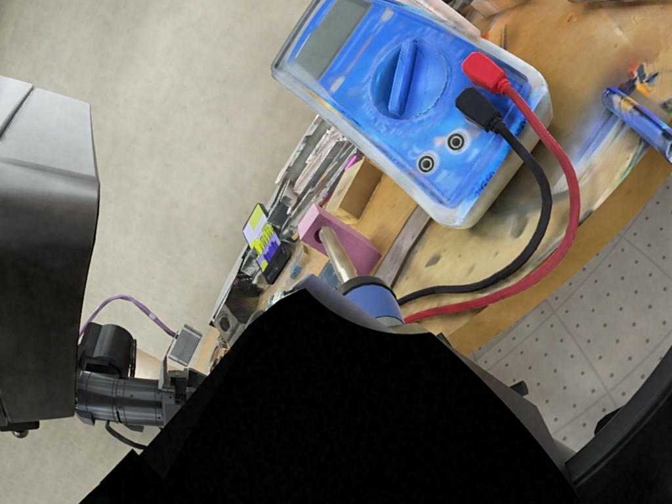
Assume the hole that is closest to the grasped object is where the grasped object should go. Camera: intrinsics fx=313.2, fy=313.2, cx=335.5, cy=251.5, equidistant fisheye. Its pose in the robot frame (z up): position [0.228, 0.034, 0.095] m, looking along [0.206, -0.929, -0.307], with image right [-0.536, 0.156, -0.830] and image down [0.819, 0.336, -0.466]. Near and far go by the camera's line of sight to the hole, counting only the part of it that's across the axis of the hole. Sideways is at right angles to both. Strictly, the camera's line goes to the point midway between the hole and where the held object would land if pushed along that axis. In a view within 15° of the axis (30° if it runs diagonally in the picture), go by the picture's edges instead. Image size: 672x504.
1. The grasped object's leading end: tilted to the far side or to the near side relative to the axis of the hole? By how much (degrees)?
Near side, 4°
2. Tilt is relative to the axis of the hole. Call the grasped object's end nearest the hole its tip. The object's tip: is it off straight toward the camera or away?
Toward, by 4°.
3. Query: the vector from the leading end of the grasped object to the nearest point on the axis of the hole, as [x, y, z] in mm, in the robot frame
[6.8, 0.0, -3.9]
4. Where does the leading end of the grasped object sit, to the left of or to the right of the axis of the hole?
Right
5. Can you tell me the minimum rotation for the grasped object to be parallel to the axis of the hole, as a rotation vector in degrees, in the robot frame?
[4, 0, 1]
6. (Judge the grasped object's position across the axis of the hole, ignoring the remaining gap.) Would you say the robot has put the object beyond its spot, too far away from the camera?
No
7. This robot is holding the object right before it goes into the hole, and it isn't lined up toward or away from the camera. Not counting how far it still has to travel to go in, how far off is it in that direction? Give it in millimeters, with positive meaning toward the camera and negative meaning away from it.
+7.2 mm
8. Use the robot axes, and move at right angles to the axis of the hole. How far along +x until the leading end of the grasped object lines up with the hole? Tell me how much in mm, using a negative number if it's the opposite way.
6.8
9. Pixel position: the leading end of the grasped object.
(322, 226)
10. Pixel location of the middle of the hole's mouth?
(321, 236)
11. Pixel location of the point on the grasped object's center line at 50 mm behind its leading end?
(337, 254)
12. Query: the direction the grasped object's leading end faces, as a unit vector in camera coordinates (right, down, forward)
[-0.19, -0.38, 0.90]
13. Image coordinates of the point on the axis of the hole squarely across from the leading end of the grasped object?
(322, 237)
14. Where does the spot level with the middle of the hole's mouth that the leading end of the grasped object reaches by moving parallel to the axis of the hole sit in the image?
(322, 225)
